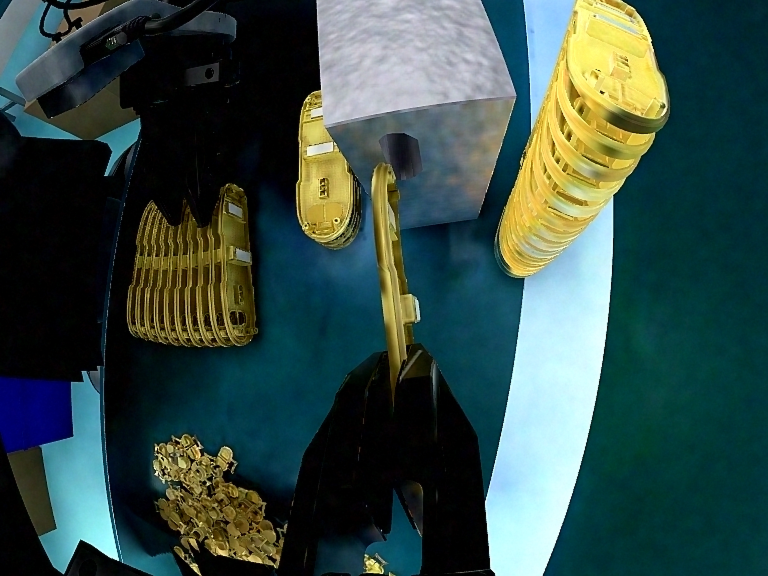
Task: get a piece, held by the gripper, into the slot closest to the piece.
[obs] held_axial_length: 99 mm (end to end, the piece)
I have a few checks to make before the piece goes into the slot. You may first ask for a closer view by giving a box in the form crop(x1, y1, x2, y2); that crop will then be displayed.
crop(170, 70, 490, 390)
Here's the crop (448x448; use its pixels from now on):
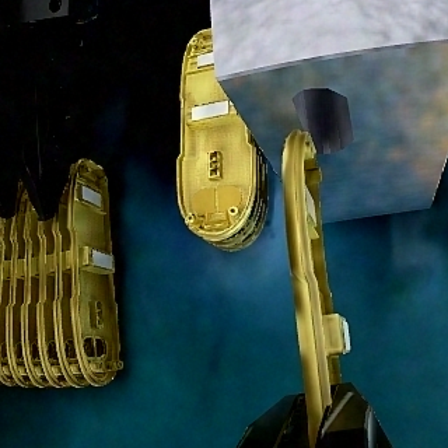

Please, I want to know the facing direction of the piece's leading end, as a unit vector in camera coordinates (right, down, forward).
[-0.11, -0.99, 0.09]

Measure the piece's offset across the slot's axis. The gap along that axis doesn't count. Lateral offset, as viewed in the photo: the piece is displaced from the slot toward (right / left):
Left

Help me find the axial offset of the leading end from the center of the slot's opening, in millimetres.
1.9

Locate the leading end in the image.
(300, 138)

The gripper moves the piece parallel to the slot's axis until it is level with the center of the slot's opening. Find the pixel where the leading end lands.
(299, 131)

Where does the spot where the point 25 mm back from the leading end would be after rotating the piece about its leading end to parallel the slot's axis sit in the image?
(314, 240)

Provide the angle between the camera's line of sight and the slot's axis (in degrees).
65

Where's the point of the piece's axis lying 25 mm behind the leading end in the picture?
(313, 241)

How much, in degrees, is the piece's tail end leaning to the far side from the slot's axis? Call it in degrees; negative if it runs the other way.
+1

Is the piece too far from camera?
Yes

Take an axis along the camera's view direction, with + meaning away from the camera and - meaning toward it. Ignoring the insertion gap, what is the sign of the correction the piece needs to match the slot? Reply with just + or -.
-

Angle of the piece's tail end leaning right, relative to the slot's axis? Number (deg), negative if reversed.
0
